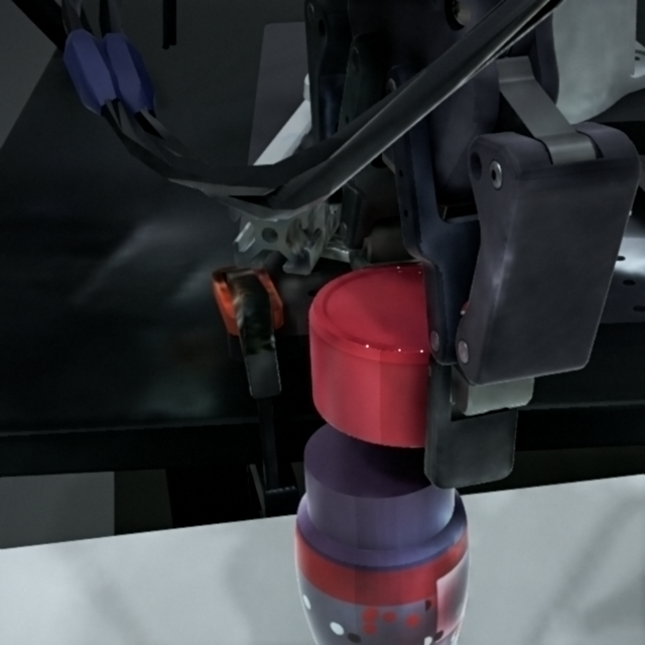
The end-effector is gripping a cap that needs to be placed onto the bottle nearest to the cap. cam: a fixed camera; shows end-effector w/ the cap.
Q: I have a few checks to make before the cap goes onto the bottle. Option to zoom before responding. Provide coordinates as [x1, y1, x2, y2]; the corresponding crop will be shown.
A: [200, 210, 550, 560]
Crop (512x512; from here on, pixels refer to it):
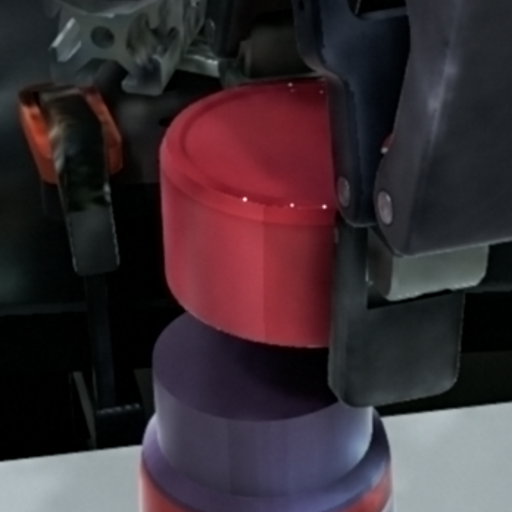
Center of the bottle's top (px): [261, 353]
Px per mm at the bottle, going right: 5.2
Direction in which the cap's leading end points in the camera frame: [0.03, 0.88, 0.47]
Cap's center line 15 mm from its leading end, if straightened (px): [305, 201]
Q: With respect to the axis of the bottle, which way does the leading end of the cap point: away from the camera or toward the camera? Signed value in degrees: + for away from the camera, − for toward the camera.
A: -3.0
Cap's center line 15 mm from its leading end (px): [307, 199]
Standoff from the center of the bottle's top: 23.1 mm
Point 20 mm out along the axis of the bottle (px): [258, 266]
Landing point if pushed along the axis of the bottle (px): [308, 372]
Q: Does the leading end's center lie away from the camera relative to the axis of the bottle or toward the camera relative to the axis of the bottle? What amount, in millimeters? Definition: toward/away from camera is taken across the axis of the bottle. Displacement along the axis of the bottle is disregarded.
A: Toward, 6.4 mm
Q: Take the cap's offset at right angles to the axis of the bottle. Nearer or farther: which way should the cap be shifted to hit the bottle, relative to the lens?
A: Farther
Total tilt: 3.2°
